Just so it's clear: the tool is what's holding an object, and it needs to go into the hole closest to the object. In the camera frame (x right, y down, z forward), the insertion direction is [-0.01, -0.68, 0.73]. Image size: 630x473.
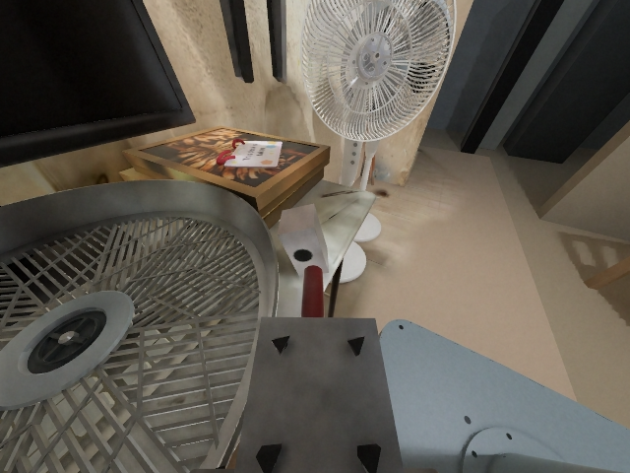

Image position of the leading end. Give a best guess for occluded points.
x=313, y=269
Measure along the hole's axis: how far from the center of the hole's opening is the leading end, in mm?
19.1 mm
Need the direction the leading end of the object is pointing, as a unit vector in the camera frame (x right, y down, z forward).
[0.00, -0.62, 0.78]
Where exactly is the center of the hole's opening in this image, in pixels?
x=302, y=255
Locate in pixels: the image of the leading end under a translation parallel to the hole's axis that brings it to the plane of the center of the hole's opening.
x=313, y=256
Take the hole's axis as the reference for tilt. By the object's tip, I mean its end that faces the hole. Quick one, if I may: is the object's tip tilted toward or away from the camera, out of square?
Away
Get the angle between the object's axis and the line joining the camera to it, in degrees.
49
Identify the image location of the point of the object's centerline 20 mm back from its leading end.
x=313, y=284
